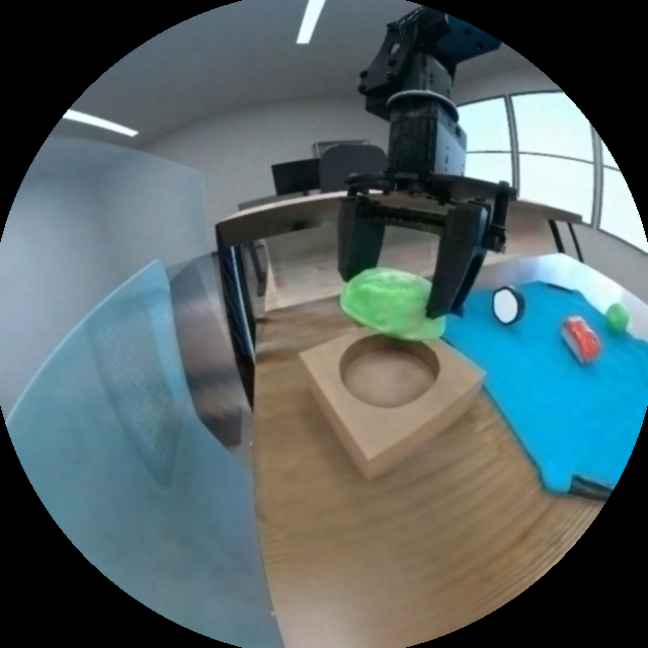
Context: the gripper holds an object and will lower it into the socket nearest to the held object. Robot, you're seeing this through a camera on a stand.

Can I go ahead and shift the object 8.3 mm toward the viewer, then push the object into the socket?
Not yet. Swing the object's back end 16.0° to the left and 17.1° toward the viewer, pivoting on its bottom. Then make that move, and guide it straight in.

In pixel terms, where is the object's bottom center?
[391, 317]

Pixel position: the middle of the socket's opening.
[389, 364]

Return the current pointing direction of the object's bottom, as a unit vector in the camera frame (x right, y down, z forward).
[-0.21, 0.91, 0.36]

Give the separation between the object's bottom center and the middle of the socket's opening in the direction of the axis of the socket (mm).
28.8 mm

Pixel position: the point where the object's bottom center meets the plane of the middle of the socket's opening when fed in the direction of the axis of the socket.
[389, 355]

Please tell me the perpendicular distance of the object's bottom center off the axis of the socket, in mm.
8.3 mm
